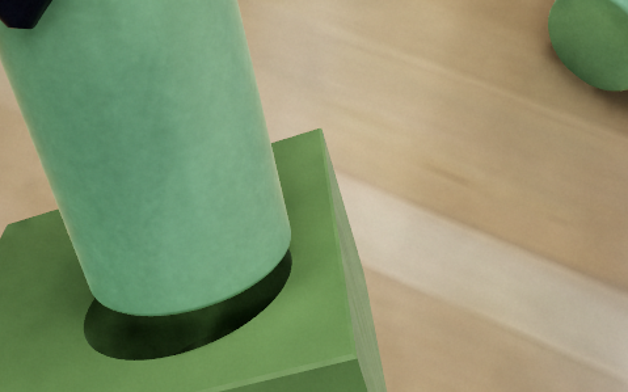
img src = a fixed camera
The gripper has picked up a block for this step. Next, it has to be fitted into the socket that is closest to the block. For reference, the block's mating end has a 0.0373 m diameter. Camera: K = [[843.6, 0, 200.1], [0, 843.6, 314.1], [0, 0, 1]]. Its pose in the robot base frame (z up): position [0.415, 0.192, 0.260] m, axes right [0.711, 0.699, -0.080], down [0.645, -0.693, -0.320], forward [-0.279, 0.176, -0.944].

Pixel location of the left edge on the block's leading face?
(91, 292)

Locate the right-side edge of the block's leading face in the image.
(287, 224)

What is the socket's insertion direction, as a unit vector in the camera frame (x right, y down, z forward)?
[0.34, 0.79, 0.51]

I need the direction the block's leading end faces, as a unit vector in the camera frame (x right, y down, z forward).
[0.26, 0.80, 0.53]

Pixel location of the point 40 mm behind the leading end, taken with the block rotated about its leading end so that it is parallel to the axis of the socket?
(101, 45)

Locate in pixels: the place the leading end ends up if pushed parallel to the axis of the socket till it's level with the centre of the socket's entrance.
(199, 281)

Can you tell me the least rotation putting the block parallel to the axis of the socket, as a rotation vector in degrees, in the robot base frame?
[2, -3, 3]

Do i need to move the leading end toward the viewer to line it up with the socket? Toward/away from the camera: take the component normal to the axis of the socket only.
yes

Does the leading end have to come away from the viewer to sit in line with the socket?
no

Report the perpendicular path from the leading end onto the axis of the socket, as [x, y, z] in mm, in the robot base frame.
[-0.7, -3.0, 0.4]

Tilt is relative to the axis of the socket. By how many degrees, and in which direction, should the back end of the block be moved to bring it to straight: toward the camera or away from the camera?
2°, away from the camera
